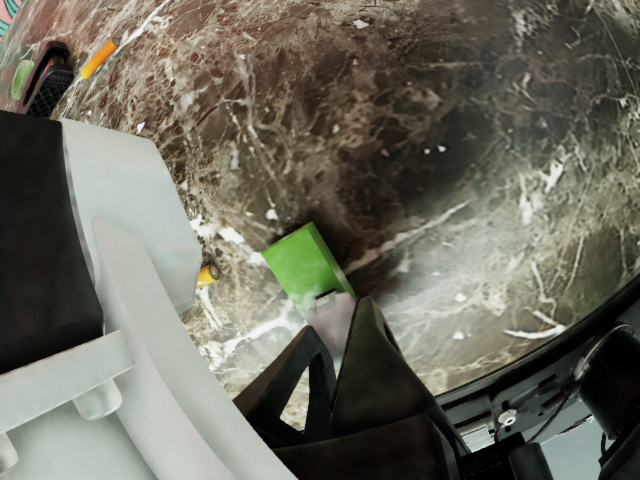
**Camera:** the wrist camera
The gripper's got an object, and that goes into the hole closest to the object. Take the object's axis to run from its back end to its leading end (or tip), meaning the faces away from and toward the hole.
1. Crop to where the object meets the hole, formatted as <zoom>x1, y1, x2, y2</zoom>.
<zoom>280, 250, 380, 350</zoom>
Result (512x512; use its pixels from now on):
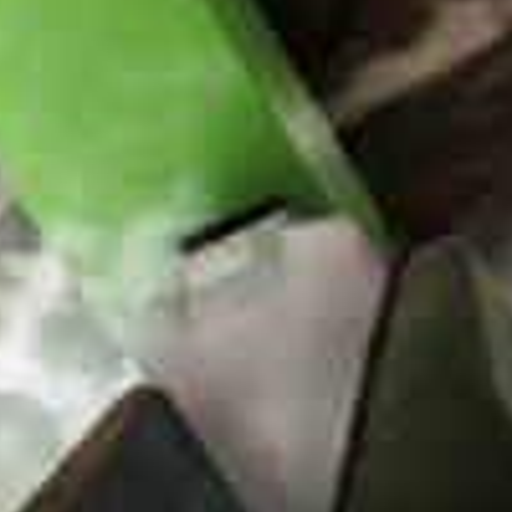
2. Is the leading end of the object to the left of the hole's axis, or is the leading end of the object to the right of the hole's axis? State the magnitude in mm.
Right, 0.2 mm
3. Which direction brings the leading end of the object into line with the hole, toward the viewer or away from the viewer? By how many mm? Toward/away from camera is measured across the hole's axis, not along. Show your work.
Leading end at (243, 236), hole at (241, 236)
Gap along the axis ≈ 5.9 mm
Pushed straight in, it lands at (251, 210)
Its miss has a component of 27.7 px toward the viewer
Scale that way ≈ 9.12 px/mm
Offset = 27.7 / 9.12 = 3.0 mm
So: Away, 3.0 mm
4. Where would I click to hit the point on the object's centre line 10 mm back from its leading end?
(228, 284)
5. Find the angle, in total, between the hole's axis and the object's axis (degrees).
1°
